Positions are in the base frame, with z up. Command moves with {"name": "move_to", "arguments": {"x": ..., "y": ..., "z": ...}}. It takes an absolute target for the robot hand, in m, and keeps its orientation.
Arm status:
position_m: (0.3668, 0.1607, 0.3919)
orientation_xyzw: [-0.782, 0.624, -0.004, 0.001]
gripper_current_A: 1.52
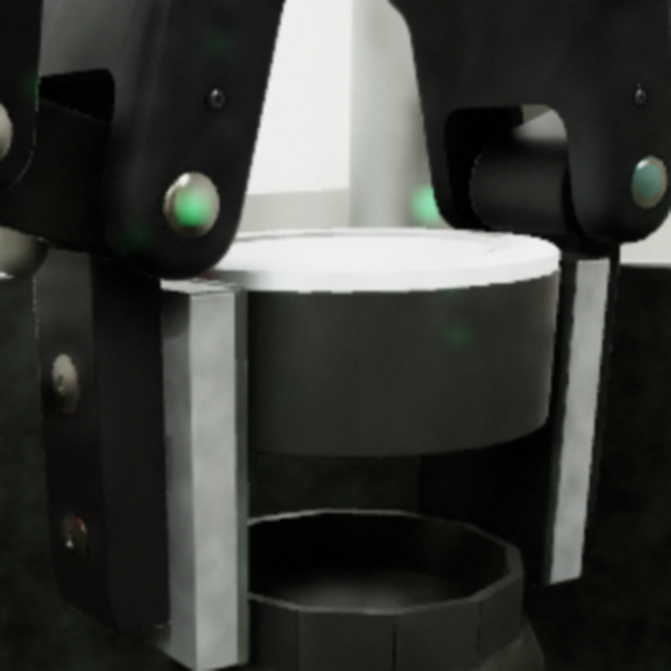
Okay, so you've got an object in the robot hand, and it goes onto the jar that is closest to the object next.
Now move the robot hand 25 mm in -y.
{"name": "move_to", "arguments": {"x": 0.3668, "y": 0.1357, "z": 0.3919}}

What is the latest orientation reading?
[-0.782, 0.624, -0.004, 0.001]
